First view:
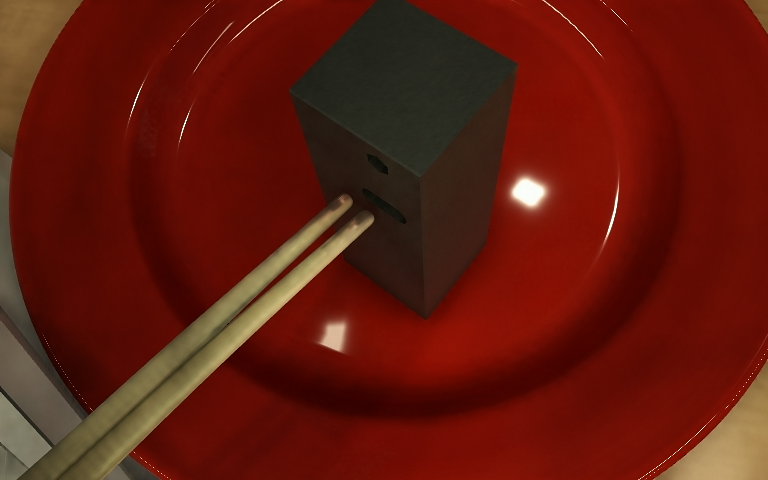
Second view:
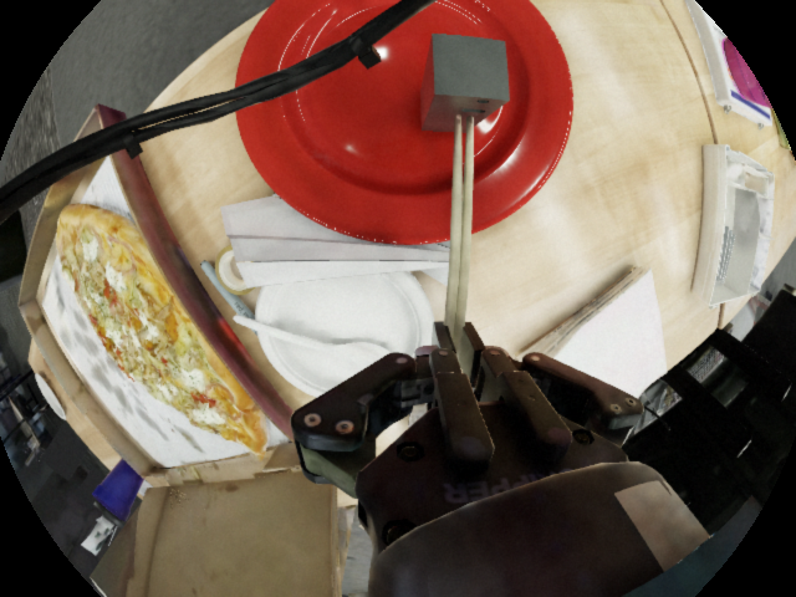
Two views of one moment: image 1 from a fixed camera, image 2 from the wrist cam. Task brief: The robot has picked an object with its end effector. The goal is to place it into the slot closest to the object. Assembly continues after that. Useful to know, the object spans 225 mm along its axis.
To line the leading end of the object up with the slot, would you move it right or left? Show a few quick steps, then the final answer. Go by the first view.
Leading end at [359, 205], slot at [384, 206]
Gap along the axis ≈ 3.0 mm
Pushed straight in, it lands at [367, 196]
Its miss has a component of 18.6 px left
Scale that way ≈ 4.27 px/mm
Offset = 18.6 / 4.27 = 4.4 mm
=> right
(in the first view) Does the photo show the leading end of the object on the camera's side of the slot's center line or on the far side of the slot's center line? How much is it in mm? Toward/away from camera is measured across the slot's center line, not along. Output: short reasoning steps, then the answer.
The first view: leading end at [359, 205], slot at [384, 206]
The second view: leading end at [464, 115], slot at [473, 110]
Let g be the gap along the axis, d the offset away from the first view's camera, and s the offset to the right in the first view
s ≈ -4.4 mm
In the first view it looks 3.7 mm out along the axis: 0.95 g + 0.31 d = 3.7
In the second view it looks -5.2 mm across the axis (right is positive): -0.57 d + 0.82 s = -5.2
Solving: g = 3.0 mm, d = 2.8 mm
=> 2.8 mm to the far side
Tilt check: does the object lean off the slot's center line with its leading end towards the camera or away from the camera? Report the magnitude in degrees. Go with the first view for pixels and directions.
7 deg away
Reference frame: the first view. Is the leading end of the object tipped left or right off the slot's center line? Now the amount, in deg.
6 deg right
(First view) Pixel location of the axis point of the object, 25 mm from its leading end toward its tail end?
[282, 275]
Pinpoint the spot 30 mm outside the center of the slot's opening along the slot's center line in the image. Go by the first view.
[299, 303]
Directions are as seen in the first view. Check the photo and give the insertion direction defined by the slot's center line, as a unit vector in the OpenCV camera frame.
[0.62, -0.73, 0.28]
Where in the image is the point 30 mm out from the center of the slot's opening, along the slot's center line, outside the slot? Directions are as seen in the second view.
[474, 163]
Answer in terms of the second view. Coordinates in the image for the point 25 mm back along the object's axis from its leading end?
[463, 158]
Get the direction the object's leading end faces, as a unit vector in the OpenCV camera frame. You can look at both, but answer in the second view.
[0.04, -0.97, -0.24]
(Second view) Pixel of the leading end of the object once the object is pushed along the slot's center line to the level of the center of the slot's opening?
[463, 110]
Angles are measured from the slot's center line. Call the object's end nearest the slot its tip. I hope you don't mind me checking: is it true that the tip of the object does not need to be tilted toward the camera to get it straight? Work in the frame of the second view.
No
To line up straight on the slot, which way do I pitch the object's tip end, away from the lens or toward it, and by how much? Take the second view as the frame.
Toward the lens, 9°
